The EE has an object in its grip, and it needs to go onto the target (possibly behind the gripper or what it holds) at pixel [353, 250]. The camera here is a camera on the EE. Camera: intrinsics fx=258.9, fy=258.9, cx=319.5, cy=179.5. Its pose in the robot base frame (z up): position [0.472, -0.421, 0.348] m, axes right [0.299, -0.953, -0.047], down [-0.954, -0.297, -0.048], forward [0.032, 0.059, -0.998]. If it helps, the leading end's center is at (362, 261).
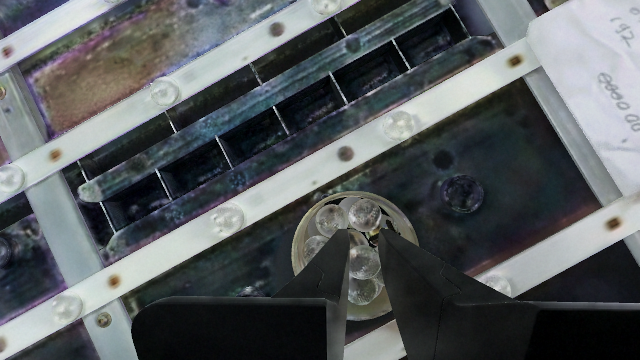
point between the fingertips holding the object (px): (360, 240)
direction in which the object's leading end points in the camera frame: [0.04, -0.26, 0.96]
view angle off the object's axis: 33°
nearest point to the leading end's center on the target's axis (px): (354, 254)
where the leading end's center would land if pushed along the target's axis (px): (360, 256)
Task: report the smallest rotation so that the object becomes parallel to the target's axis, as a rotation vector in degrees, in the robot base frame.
[-6, 17, 0]
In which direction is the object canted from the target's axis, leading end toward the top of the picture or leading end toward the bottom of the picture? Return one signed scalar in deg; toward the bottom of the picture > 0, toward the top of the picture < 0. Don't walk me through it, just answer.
-18
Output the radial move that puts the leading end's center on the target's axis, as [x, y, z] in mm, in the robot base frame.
[1.6, 3.9, 0.0]
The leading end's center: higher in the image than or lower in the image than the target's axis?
lower
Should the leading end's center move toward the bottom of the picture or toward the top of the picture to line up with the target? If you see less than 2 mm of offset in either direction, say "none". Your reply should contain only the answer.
up
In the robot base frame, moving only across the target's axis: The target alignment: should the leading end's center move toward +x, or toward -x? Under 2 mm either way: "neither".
neither
